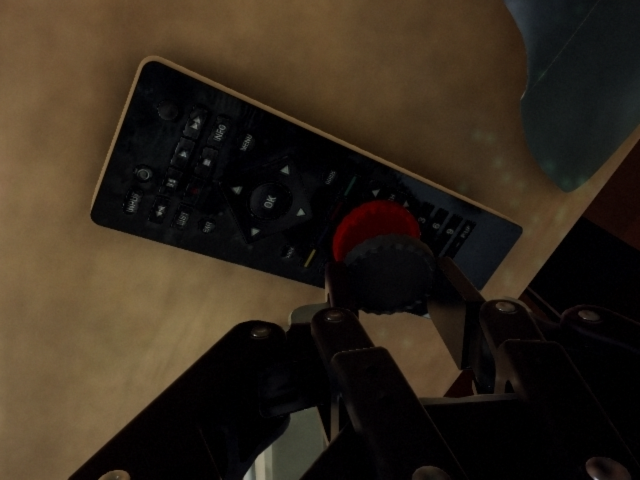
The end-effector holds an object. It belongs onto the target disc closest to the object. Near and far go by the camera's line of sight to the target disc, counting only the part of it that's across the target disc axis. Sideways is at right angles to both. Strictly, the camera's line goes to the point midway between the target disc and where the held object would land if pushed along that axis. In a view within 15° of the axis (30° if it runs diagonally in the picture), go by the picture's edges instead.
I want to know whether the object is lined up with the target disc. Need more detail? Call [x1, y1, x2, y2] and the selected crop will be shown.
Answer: [280, 180, 460, 360]
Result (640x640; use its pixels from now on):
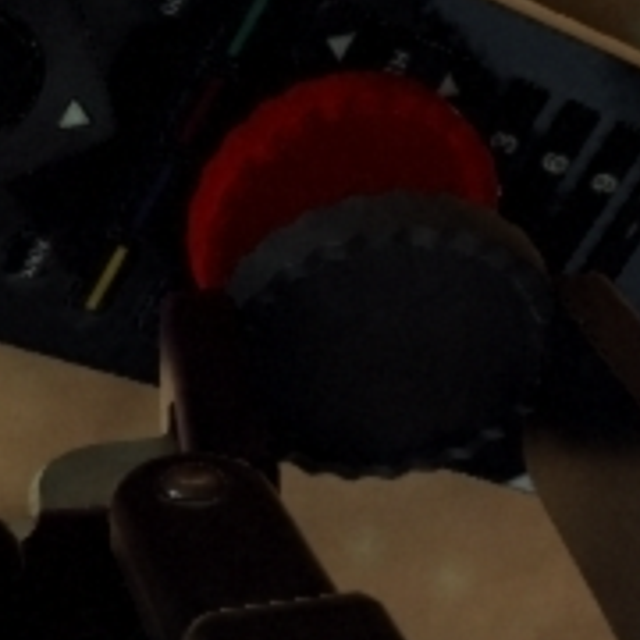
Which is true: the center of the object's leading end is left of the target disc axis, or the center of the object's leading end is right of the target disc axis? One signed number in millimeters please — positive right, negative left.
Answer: -2.9
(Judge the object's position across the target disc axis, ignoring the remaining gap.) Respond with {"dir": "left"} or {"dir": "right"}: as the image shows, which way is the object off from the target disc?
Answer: {"dir": "left"}
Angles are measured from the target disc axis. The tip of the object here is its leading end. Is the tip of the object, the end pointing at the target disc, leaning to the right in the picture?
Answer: Yes
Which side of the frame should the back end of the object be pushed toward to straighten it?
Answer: Right
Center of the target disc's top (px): (355, 238)
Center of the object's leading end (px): (379, 318)
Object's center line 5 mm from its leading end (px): (388, 354)
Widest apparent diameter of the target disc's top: 321 px
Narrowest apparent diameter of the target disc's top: 248 px
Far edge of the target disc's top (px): (425, 333)
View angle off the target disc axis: 39°
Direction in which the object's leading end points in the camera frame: [-0.06, -0.63, 0.77]
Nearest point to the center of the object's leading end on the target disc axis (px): (408, 308)
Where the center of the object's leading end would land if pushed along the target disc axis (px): (328, 248)
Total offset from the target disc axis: 3.1 mm
